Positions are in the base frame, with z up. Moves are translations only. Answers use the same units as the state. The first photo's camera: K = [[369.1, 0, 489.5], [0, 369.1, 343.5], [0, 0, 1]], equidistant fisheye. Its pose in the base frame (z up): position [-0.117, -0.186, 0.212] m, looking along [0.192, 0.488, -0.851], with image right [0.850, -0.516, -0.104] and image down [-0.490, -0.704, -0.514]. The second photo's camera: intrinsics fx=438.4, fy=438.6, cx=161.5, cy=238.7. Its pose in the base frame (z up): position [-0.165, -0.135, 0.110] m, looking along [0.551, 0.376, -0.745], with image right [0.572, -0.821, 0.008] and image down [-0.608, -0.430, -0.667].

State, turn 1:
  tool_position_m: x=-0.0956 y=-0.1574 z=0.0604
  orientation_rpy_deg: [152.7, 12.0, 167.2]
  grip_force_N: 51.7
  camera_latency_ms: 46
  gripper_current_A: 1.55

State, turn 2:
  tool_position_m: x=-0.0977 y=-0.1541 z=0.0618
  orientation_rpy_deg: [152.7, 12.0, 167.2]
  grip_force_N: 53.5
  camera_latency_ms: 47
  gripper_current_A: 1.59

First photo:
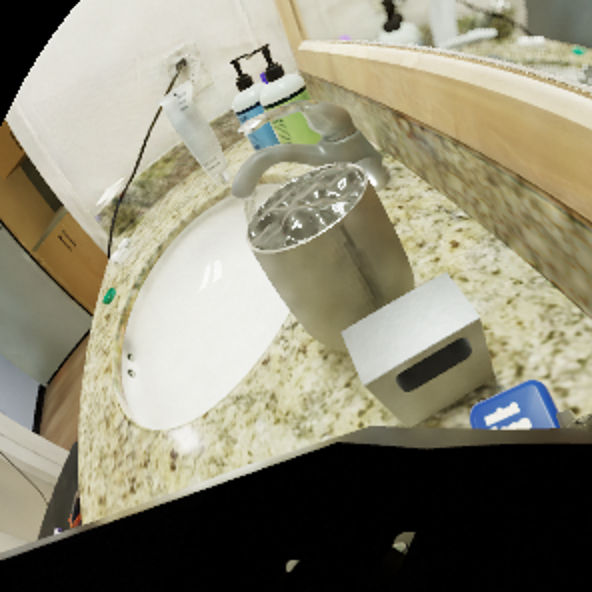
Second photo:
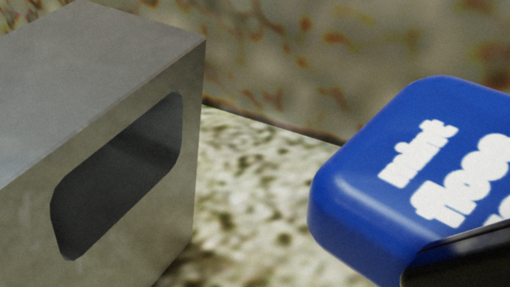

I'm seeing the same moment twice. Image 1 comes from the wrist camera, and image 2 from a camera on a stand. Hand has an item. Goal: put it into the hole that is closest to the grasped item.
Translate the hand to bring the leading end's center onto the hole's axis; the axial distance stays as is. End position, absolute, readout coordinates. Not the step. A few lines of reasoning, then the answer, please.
Now at x=-0.0977 y=-0.1541 z=0.0618
Move by x=-0.0194 y=0.0000 z=-0.0110
x: -0.0977 - 0.0194 = -0.1171
y: -0.1541 + 0.0000 = -0.1541
z: 0.0618 - 0.0110 = 0.0508
So: x=-0.1171 y=-0.1541 z=0.0508
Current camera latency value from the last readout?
47 ms
